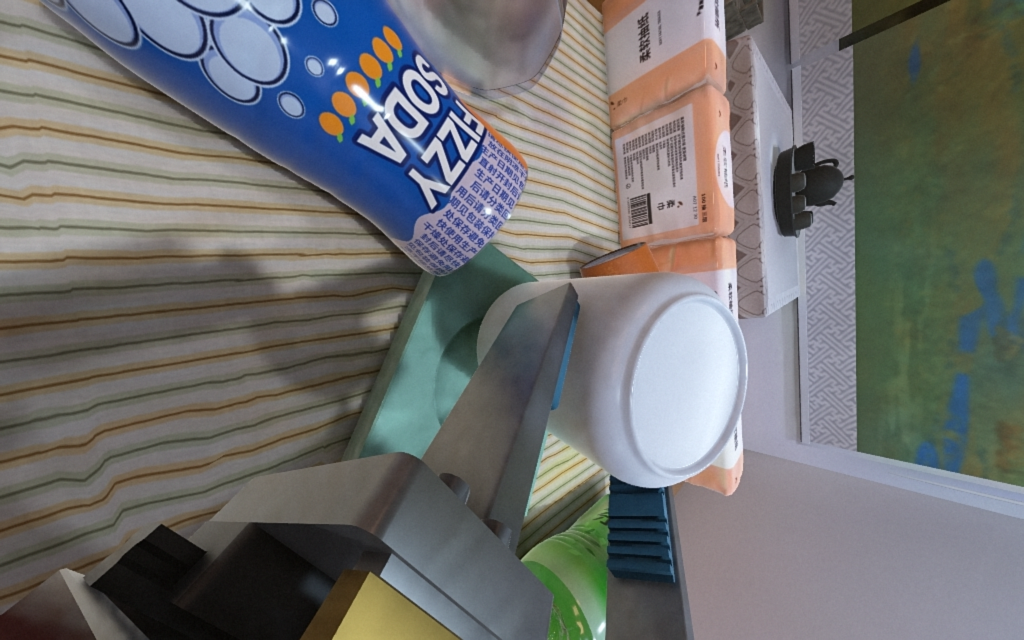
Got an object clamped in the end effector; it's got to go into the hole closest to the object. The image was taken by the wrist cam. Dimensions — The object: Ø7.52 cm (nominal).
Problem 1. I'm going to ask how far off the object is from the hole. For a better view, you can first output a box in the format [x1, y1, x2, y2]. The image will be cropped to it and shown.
[420, 60, 900, 540]
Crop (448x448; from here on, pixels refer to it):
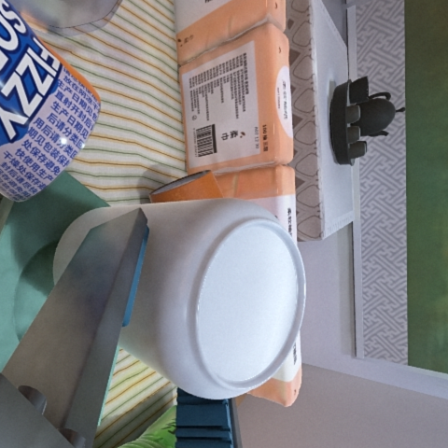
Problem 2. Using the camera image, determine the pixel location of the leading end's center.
(108, 266)
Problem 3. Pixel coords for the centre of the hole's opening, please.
(70, 300)
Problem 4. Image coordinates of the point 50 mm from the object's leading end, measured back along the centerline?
(161, 280)
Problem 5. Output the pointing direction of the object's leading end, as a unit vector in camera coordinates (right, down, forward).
[-0.44, -0.06, 0.89]
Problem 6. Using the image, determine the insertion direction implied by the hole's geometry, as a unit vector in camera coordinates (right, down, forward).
[-0.67, 0.00, 0.74]
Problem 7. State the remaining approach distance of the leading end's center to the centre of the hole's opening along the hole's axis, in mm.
10.8 mm
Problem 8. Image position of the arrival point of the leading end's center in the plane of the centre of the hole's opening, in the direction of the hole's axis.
(96, 265)
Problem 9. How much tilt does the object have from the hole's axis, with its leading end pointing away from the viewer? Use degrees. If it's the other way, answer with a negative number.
15
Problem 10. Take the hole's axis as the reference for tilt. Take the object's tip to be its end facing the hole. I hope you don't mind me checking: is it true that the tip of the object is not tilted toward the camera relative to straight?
Yes
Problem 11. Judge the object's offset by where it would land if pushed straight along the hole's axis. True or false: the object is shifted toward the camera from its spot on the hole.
False
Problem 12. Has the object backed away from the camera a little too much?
Yes
